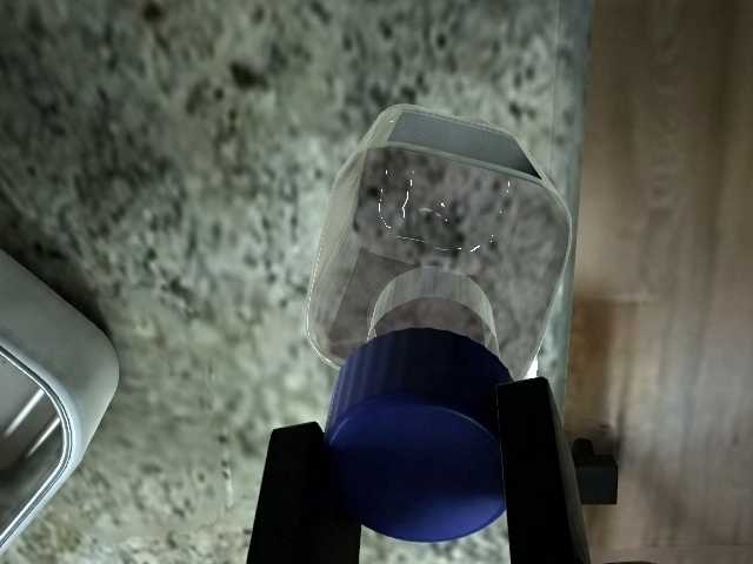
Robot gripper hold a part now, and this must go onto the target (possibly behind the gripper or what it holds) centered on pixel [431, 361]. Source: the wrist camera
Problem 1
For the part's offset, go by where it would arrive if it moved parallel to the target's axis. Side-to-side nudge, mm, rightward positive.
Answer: 1 mm

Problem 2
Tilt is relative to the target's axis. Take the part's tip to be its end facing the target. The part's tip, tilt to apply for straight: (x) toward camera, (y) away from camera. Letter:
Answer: y

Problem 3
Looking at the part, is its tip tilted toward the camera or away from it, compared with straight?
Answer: toward
